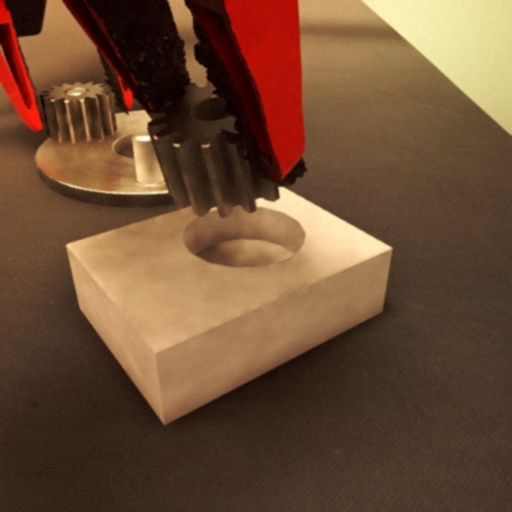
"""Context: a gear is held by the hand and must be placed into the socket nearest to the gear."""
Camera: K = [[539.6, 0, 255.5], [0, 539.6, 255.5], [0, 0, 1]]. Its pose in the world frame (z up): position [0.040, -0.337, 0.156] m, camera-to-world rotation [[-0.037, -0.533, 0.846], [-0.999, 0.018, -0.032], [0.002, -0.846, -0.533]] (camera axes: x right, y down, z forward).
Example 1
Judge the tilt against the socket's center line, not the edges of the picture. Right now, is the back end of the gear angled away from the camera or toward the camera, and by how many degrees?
Toward the camera, 10 degrees
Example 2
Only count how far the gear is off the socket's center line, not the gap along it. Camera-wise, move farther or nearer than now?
Farther
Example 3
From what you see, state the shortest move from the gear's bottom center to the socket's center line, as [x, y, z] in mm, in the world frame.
[4.8, -3.5, 0.0]
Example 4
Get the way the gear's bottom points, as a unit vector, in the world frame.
[0.17, -0.17, -0.97]
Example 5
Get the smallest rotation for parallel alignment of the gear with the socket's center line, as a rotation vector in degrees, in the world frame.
[10, 10, 0]
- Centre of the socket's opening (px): [244, 233]
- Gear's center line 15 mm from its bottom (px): [223, 136]
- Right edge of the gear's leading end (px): [297, 167]
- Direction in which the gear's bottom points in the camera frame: [0.16, 0.73, 0.67]
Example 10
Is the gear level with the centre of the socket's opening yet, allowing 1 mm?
No
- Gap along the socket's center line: 24 mm
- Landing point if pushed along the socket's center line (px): [234, 240]
